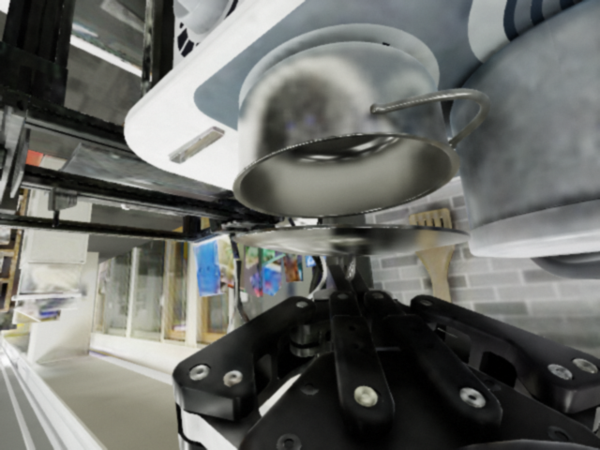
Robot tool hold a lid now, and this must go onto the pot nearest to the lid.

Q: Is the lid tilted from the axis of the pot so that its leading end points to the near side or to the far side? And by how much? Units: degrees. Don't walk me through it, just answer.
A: 4° to the near side

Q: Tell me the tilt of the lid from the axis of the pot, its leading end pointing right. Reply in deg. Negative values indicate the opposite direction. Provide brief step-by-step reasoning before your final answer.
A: Leading end at (344, 240)
10 mm back along its center line: (345, 258)
If it were straight, that would be at (346, 258)
The difference has a component of 1.6 px left
At about 1.86 px/mm, that's 1.6 / 1.86 = 0.9 mm
Its back end leans asin(0.9 / 10) = 5° that way, so its leading end points right
Answer: 5

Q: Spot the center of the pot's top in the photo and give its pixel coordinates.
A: (341, 191)

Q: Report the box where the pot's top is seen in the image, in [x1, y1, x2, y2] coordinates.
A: [232, 134, 458, 219]

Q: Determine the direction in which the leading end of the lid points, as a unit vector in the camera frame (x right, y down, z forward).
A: [0.01, -0.99, 0.15]

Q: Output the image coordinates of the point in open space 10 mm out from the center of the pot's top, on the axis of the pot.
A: (343, 208)

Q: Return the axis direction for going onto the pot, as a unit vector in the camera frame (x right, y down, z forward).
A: [-0.06, -0.97, 0.24]

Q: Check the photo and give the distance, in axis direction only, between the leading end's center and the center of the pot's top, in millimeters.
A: 28.5

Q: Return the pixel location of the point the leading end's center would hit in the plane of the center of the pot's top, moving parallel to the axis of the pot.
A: (340, 191)
